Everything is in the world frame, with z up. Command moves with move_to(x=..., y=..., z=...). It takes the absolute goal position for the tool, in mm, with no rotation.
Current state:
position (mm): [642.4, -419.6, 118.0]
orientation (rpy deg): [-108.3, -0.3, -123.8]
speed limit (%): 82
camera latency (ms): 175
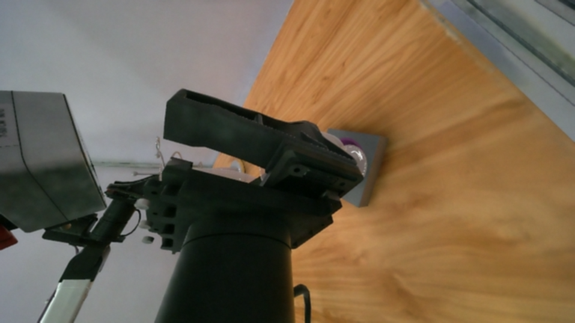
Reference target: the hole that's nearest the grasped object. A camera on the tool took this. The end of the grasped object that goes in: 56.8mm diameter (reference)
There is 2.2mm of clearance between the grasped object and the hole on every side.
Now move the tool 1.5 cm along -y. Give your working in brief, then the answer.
Now at [642.4, -419.6, 118.0]
Move by [0.0, -15.0, 0.0]
x: 642.4 + 0.0 = 642.4
y: -419.6 - 15.0 = -434.6
z: 118.0 + 0.0 = 118.0
So: move_to(x=642.4, y=-434.6, z=118.0)
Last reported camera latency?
175 ms
